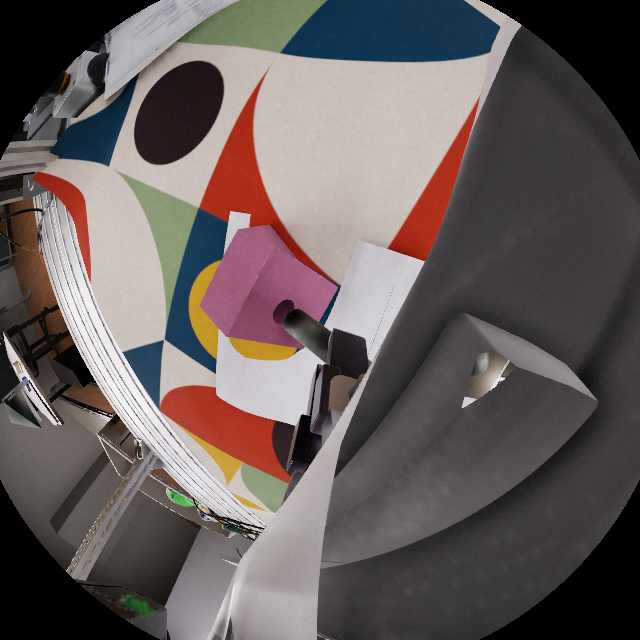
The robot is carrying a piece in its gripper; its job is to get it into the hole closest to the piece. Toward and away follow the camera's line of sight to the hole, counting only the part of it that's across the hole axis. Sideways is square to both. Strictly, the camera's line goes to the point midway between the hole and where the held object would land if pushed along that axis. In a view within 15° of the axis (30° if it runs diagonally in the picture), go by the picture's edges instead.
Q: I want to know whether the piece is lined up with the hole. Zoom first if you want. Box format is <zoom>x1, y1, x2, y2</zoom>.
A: <zoom>250, 270, 350, 370</zoom>
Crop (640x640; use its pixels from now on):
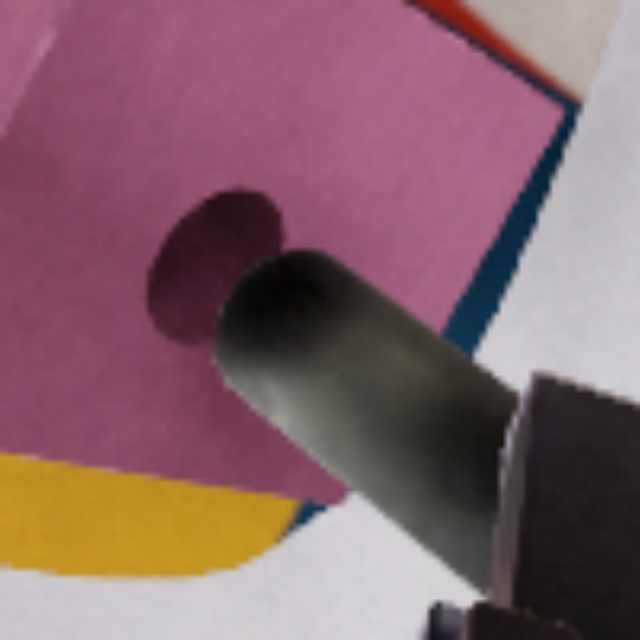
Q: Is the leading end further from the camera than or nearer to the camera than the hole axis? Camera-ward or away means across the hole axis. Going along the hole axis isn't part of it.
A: further
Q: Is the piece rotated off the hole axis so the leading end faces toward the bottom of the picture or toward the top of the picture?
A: up
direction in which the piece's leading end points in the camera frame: [-0.71, -0.52, 0.47]
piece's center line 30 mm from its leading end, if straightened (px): (485, 465)
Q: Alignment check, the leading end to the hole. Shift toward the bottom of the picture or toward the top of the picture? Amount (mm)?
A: up, 0.4 mm
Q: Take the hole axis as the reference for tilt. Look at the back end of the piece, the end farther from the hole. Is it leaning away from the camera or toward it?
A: Away
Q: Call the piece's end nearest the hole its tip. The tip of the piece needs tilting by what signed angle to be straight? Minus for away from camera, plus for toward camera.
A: -4°
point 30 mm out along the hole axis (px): (444, 429)
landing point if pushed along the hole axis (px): (224, 278)
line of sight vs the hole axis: 51°
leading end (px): (253, 298)
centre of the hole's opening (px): (217, 267)
